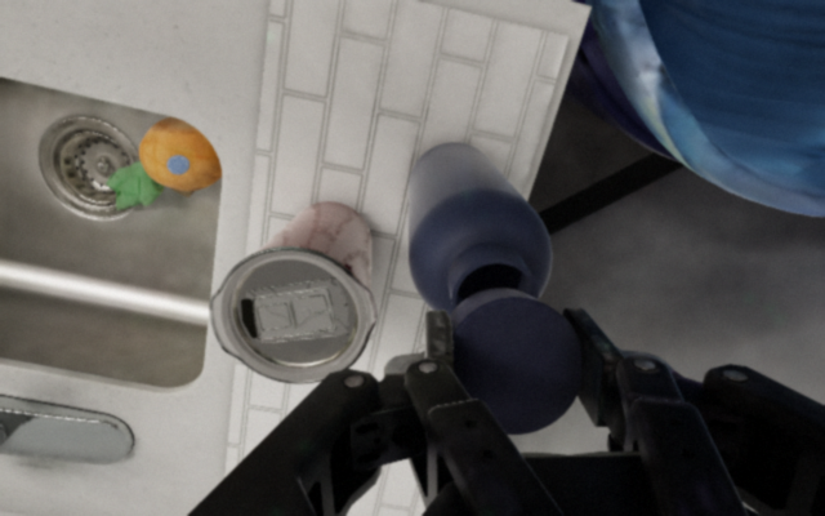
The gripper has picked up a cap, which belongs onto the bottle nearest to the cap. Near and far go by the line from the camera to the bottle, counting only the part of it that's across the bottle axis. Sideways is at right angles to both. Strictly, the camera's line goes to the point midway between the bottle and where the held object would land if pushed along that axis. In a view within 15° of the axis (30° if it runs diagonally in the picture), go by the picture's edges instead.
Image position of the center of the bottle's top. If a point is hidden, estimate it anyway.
(495, 299)
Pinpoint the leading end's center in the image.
(499, 346)
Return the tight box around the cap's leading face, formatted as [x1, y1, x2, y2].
[440, 287, 558, 405]
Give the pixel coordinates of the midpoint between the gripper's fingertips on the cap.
(502, 333)
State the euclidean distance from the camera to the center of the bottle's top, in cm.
21.2 cm
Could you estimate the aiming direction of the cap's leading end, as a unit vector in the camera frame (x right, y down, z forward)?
[0.00, -0.05, 1.00]
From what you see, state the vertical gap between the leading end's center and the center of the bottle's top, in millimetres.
34.2 mm
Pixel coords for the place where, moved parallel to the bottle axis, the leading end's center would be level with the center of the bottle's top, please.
(485, 304)
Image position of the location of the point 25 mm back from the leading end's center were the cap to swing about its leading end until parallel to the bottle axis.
(513, 389)
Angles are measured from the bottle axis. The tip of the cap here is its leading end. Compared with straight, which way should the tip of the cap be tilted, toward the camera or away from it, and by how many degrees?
Toward the camera, 17°
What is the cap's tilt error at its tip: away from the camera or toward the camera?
The tip is off by 17° away from the camera.
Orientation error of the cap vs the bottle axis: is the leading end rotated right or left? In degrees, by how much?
Left, 6°
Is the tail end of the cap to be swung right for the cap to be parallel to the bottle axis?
No
